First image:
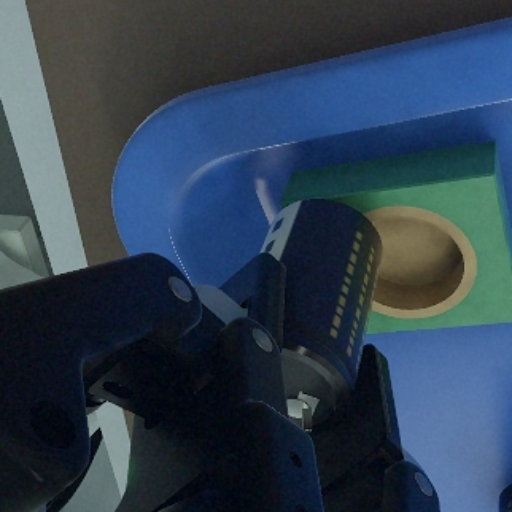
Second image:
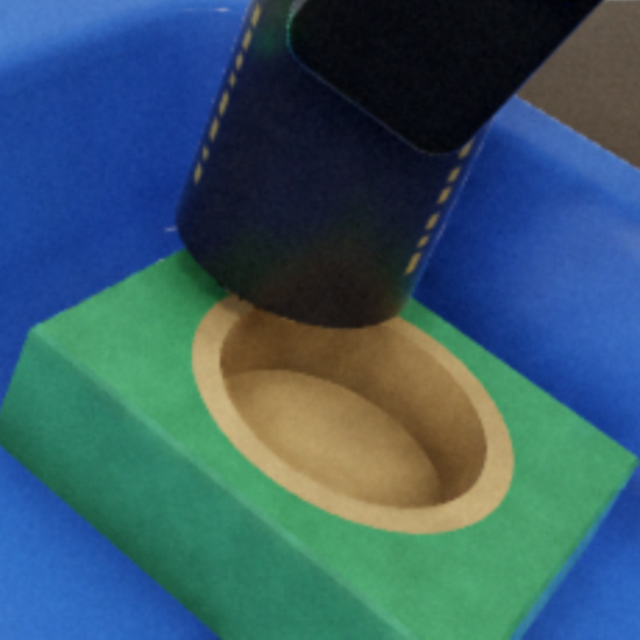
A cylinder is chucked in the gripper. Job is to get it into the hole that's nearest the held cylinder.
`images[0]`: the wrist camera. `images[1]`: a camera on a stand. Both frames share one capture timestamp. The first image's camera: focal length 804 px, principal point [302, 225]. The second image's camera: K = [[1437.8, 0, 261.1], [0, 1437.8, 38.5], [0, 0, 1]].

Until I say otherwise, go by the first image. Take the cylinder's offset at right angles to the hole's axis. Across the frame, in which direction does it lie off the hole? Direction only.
left
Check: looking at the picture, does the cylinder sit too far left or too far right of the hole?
Too far left
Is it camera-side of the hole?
Yes.
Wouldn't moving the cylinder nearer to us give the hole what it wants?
No
